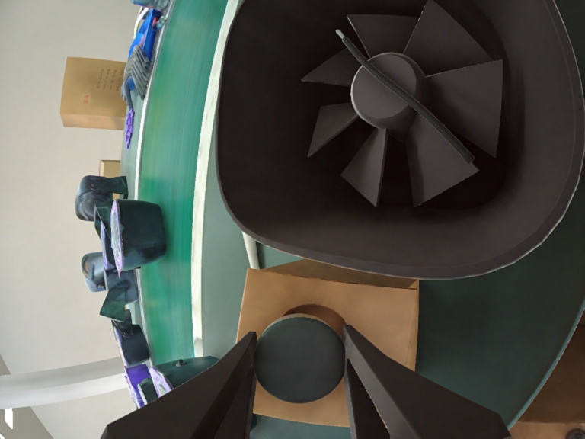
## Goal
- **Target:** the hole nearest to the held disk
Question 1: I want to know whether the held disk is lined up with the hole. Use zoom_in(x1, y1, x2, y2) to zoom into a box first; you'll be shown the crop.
zoom_in(220, 259, 400, 439)
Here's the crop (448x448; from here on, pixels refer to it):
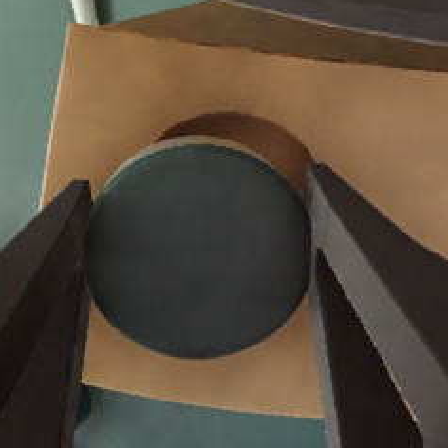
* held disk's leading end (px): [196, 235]
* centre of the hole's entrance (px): [226, 212]
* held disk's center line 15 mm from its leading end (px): [198, 258]
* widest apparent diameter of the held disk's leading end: 209 px
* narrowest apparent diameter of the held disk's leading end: 192 px
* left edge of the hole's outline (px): [123, 210]
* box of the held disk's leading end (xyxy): [92, 135, 301, 328]
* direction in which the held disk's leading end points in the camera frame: [0.01, 0.25, 0.97]
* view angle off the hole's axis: 12°
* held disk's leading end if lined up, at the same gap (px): [225, 220]
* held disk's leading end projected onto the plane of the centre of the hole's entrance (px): [199, 226]

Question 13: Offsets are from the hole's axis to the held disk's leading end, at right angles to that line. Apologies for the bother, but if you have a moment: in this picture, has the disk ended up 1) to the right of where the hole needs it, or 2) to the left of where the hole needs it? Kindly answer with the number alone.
2

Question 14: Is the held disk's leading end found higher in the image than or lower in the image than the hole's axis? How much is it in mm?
lower, 2.9 mm

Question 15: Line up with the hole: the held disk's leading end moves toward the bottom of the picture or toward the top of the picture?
up

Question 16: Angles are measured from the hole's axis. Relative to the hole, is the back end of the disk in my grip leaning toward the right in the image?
Yes

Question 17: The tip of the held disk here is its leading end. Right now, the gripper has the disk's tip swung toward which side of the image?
Left
